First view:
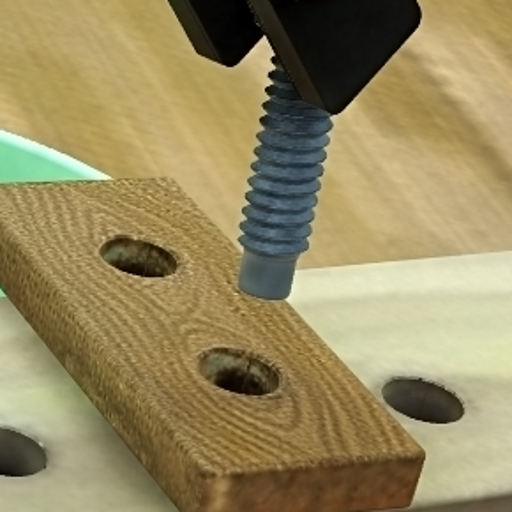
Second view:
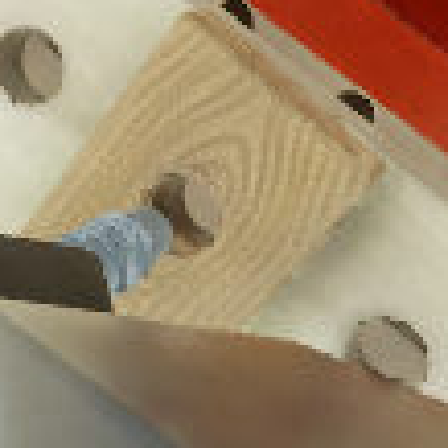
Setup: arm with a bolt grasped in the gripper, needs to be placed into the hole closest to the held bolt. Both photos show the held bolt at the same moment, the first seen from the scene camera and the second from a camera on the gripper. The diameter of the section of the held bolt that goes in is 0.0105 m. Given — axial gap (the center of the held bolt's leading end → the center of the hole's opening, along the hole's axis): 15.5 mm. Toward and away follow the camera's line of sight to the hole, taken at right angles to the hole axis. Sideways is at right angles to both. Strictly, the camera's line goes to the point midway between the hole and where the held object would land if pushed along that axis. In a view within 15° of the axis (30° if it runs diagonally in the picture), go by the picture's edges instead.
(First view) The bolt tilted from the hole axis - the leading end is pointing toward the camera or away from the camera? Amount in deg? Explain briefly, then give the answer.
If it were straight, the bolt would be seen about 63° from end-on
It's seen about 72° from end-on
Its tail end leans 72 - 63 = 9° away from the camera, so its leading end points toward the camera
Answer: Toward, 9°
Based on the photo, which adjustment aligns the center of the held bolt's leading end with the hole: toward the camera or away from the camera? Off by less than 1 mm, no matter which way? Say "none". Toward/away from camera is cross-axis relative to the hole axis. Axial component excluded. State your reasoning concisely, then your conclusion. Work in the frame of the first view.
The first view: leading end at [263, 292], hole at [239, 371]
The second view: leading end at [150, 230], hole at [179, 215]
Let g be the gap along the axis, d the offset away from the first view's camera, and s the offset to the right in the first view
s ≈ 0.4 mm
In the first view it looks 12.8 mm out along the axis: 0.88 g + 0.48 d = 12.8
In the second view it looks 5.0 mm out along the axis: 0.42 g + 0.88 d - 0.23 s = 5.0
Solving: g = 15.4 mm, d = -1.6 mm
Answer: Away
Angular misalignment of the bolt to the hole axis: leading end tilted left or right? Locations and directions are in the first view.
Right
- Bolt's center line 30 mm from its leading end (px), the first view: [299, 107]
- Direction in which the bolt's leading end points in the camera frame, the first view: [-0.17, 0.93, 0.33]
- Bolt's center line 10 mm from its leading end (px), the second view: [114, 251]
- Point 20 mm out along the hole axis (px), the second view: [129, 241]
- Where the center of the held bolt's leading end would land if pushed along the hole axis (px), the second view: [188, 210]
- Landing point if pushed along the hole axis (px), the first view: [240, 376]
